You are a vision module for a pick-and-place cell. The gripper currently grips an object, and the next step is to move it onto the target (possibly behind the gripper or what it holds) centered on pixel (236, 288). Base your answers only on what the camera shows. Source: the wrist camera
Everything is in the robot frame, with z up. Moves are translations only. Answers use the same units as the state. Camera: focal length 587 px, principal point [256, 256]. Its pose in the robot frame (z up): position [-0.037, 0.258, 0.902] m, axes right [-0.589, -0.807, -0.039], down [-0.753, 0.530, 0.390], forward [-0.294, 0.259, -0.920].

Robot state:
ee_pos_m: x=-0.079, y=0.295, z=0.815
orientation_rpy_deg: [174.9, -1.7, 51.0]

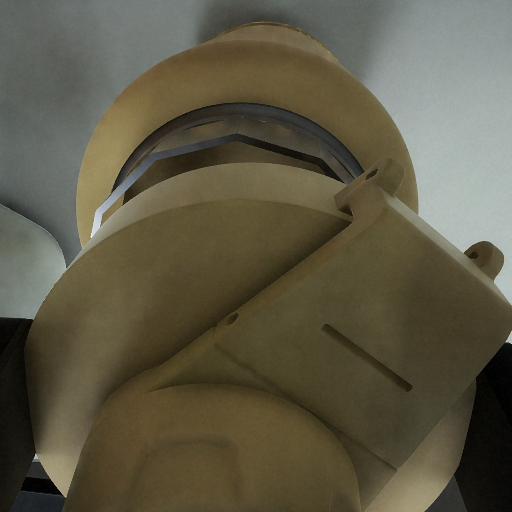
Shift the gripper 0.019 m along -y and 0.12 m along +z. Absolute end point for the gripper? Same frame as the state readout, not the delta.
x=-0.079, y=0.276, z=0.935
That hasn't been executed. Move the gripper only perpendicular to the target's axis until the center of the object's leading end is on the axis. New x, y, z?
x=-0.073, y=0.295, z=0.815
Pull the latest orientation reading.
[174.9, -1.7, 51.0]
